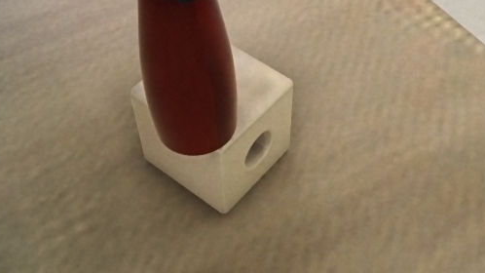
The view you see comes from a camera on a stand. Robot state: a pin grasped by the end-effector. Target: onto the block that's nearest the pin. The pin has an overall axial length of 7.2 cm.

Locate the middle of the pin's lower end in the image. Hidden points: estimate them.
(197, 126)
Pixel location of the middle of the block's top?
(212, 83)
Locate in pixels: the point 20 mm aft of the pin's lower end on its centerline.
(187, 62)
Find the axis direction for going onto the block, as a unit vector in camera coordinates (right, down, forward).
[-0.07, 0.66, 0.75]
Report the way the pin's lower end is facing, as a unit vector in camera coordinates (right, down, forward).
[-0.02, 0.68, 0.73]
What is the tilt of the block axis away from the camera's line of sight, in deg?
43 degrees
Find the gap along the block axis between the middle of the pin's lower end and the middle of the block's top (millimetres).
2.2 mm
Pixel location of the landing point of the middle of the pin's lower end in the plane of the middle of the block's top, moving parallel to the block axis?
(197, 132)
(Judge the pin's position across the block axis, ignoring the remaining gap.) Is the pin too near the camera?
Yes
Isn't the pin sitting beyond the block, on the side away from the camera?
No
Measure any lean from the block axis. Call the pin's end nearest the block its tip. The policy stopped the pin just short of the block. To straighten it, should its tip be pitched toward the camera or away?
Its tip should be pitched away from the camera.
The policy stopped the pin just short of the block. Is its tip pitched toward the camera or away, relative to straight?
Its tip is pitched toward the camera.
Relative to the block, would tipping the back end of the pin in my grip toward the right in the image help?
Yes
